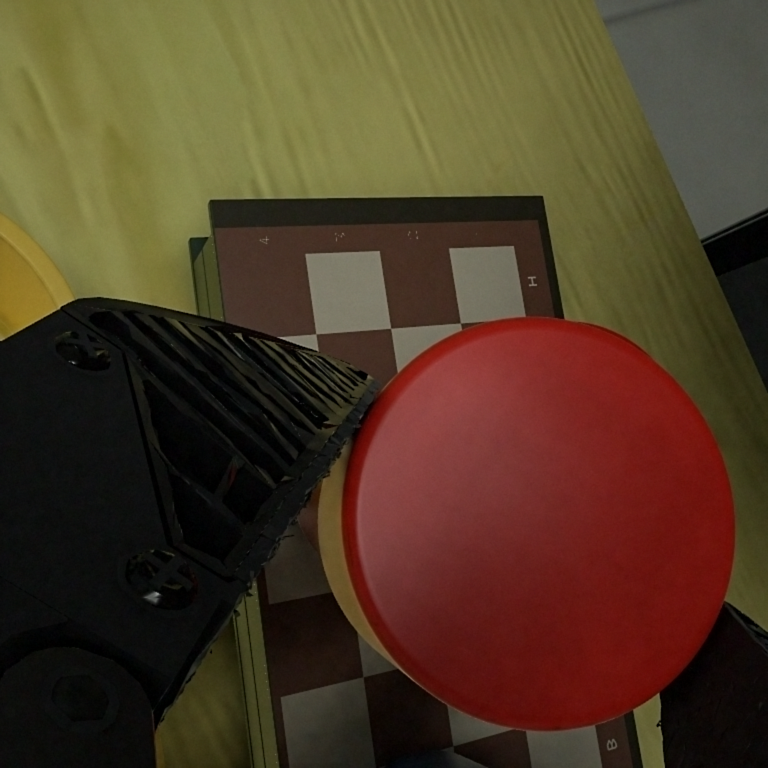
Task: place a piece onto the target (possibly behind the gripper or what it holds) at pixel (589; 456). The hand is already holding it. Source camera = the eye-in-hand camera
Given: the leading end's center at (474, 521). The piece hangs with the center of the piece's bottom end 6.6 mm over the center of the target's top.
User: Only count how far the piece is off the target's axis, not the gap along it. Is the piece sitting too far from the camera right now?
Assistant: No

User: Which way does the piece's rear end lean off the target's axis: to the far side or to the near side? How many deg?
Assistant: 12° to the near side

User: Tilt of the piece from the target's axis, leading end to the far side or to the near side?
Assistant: Far side

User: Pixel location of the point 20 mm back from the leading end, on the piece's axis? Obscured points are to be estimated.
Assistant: (510, 518)

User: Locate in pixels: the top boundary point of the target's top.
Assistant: (567, 319)

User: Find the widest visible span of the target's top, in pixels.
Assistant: 281

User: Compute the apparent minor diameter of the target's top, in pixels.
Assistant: 233

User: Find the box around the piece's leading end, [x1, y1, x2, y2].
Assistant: [318, 367, 622, 685]

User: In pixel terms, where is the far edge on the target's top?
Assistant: (700, 443)

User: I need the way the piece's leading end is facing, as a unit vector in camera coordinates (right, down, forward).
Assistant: [-0.17, 0.17, 0.97]

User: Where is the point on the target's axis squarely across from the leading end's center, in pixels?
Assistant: (610, 452)

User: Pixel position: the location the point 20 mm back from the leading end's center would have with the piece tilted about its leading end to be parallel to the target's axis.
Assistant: (536, 517)

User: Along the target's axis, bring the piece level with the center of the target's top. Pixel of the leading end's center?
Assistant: (457, 522)
